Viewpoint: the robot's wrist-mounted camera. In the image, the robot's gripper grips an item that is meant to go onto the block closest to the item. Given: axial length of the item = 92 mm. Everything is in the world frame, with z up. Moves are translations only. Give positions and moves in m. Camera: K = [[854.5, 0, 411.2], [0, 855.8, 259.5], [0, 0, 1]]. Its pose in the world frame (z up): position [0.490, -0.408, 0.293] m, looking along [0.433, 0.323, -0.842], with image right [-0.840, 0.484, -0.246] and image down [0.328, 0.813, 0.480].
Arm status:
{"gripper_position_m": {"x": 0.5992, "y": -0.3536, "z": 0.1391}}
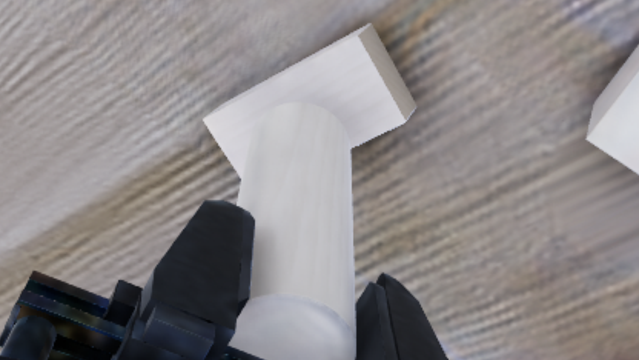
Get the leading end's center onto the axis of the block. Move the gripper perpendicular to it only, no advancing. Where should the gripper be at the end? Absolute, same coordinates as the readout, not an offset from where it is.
{"x": 0.6021, "y": -0.3587, "z": 0.1391}
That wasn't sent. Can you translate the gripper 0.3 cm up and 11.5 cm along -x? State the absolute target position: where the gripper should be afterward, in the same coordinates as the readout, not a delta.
{"x": 0.4842, "y": -0.3536, "z": 0.1421}
